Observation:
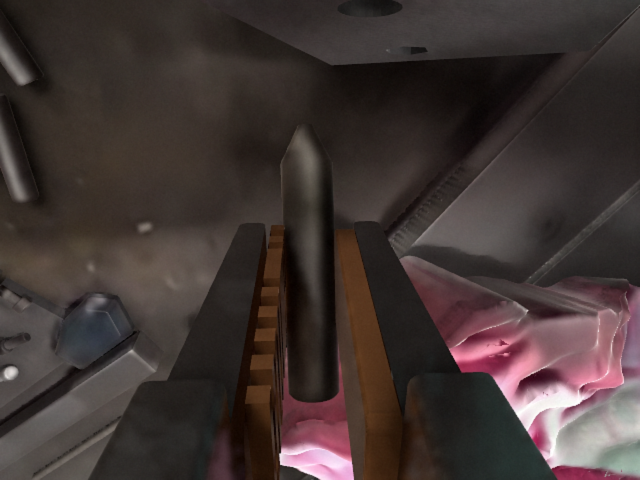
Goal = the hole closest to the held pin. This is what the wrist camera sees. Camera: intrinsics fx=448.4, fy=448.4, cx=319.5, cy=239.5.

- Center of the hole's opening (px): (369,8)
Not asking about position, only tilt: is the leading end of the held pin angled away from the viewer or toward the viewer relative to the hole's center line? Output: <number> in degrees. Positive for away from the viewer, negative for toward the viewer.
11
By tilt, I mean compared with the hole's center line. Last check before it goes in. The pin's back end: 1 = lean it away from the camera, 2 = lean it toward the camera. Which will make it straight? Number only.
1
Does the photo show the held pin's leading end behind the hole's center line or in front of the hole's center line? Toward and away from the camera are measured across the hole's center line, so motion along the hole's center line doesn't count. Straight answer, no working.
Behind
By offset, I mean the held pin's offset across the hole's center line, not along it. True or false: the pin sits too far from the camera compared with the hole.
True
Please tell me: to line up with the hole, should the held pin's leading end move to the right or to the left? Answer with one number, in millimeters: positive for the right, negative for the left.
9
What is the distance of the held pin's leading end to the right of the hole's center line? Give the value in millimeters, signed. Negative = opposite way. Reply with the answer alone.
-9
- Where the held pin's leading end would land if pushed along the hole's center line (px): (305,19)
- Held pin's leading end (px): (305,125)
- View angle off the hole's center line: 75°
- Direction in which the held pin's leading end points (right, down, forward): [-0.03, -1.00, -0.03]
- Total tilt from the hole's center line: 11°
